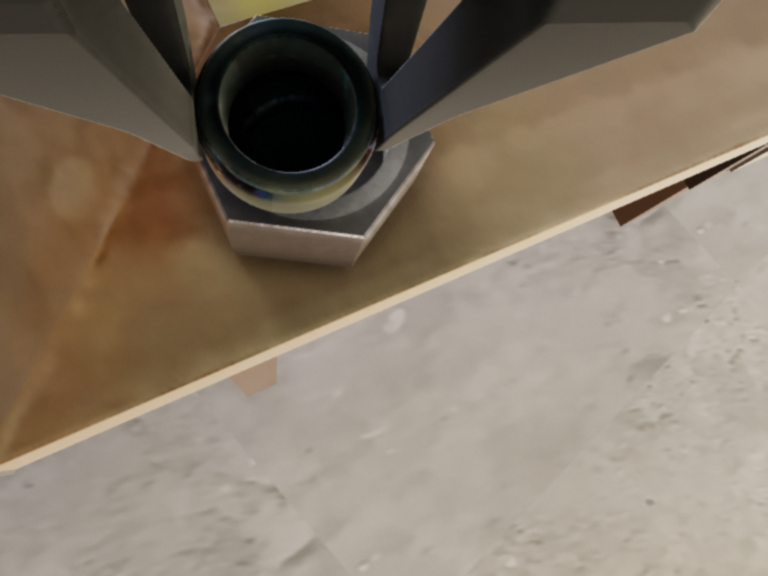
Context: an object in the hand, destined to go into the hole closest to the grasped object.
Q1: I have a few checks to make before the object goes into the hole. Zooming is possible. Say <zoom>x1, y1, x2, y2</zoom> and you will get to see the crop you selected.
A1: <zoom>50, 0, 440, 390</zoom>
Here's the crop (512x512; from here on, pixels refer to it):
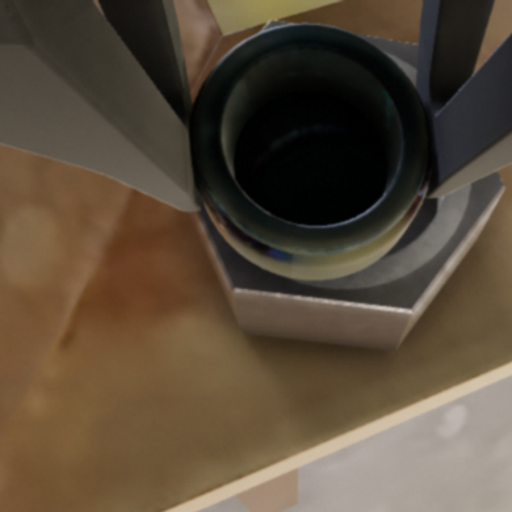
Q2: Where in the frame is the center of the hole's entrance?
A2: (339, 160)
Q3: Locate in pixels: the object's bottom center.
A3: (311, 171)
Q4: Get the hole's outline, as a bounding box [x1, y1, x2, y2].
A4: [226, 63, 448, 264]
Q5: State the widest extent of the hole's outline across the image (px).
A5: 223 px
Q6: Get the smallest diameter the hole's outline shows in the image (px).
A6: 200 px
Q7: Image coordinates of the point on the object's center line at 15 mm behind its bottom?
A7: (313, 142)
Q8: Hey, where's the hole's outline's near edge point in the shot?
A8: (332, 264)
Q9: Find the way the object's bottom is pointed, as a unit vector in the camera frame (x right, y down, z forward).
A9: [-0.17, 0.03, 0.98]
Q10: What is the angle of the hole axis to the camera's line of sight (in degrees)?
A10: 28°
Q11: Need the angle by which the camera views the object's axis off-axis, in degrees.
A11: 16°
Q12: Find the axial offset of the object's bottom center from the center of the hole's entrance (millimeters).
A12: 7.2 mm
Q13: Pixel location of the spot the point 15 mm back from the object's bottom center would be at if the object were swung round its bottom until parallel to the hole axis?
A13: (313, 123)
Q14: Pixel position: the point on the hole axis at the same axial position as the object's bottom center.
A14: (341, 139)
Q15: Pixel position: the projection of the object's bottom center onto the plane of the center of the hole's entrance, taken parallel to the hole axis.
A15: (310, 191)
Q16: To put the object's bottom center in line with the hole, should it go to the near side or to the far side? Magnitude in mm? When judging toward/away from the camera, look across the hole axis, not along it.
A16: far side, 6.3 mm
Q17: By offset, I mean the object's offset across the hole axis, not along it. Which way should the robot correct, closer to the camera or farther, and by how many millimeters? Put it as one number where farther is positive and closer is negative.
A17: +6.3 mm
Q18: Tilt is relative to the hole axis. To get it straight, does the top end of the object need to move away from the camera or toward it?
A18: Away
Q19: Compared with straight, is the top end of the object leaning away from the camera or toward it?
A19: Toward
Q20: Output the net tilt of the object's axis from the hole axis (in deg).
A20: 11°
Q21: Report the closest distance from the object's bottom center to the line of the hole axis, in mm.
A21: 7.7 mm
